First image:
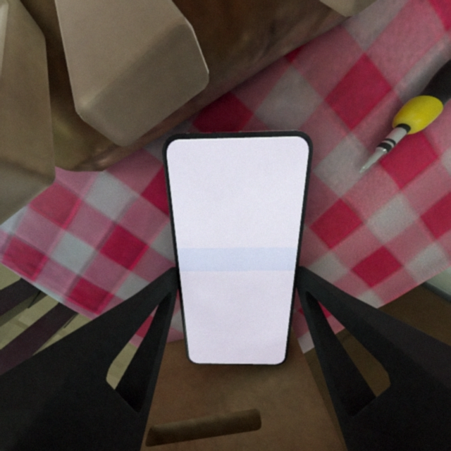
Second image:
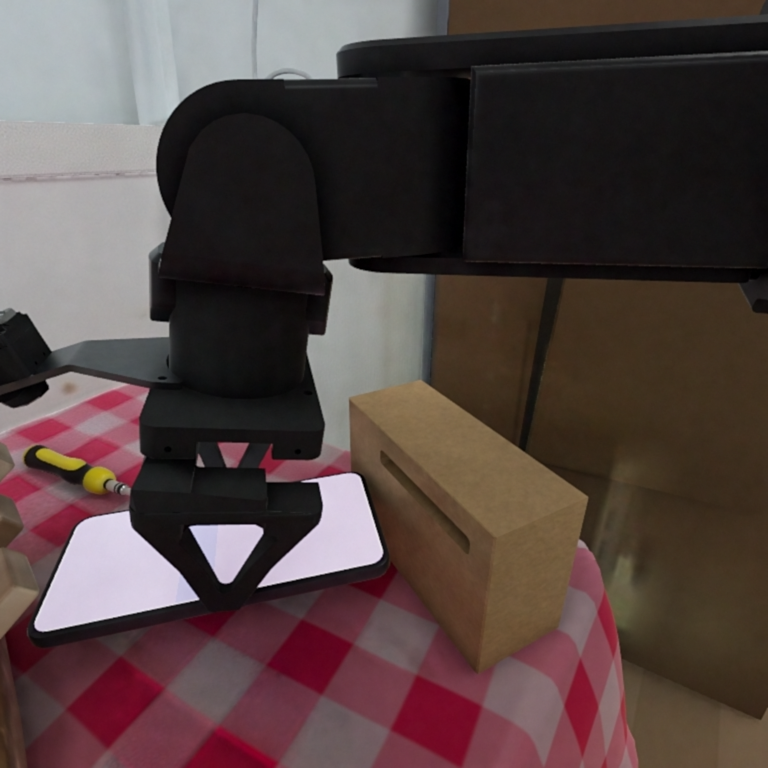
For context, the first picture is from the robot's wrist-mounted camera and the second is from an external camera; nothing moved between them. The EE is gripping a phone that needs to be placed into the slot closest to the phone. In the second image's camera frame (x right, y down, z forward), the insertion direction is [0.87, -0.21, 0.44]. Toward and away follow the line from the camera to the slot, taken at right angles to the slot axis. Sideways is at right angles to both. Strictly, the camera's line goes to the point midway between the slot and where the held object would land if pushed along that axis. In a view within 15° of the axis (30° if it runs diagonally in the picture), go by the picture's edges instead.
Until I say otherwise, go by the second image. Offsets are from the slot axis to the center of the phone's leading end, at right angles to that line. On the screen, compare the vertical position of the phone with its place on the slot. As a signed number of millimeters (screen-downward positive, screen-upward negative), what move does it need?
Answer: -2 mm
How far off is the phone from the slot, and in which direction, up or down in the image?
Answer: 2 mm down
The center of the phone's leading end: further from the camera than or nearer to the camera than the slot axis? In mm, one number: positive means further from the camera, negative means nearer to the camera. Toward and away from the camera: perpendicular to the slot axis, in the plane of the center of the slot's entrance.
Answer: +41
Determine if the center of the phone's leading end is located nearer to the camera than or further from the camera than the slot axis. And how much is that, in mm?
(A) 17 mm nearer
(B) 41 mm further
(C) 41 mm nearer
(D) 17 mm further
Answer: B
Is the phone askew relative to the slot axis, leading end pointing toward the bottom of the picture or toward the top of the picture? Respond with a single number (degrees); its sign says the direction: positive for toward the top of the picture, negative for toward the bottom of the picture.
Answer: -9
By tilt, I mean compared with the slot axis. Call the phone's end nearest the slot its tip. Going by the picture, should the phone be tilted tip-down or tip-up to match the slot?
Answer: tip-up
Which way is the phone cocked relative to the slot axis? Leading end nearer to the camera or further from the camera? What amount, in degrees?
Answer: nearer, 13 degrees
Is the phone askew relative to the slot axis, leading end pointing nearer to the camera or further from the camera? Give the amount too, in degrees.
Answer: nearer, 13 degrees
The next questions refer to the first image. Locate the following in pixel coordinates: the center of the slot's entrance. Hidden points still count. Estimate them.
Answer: x=201, y=427
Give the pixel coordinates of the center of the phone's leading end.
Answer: x=236, y=360
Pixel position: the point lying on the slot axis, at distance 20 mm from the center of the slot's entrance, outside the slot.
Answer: x=191, y=411
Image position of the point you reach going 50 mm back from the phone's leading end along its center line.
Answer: x=236, y=310
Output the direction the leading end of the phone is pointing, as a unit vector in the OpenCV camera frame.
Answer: [0.02, 0.96, 0.28]
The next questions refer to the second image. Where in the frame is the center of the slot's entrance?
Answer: x=419, y=495
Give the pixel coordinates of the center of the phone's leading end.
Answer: x=376, y=515
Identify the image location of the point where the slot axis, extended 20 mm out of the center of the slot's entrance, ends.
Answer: x=383, y=508
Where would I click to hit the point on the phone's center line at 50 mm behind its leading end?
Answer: x=285, y=532
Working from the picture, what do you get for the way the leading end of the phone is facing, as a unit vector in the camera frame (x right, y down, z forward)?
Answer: [0.97, -0.14, 0.18]
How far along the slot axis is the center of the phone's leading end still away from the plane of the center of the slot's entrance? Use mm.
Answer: 9 mm
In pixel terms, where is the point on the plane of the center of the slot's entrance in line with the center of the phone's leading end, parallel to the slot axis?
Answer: x=390, y=510
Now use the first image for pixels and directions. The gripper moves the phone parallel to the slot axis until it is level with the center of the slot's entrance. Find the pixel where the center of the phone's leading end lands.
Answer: x=239, y=367
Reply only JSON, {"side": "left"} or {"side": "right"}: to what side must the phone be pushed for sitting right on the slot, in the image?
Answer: {"side": "left"}
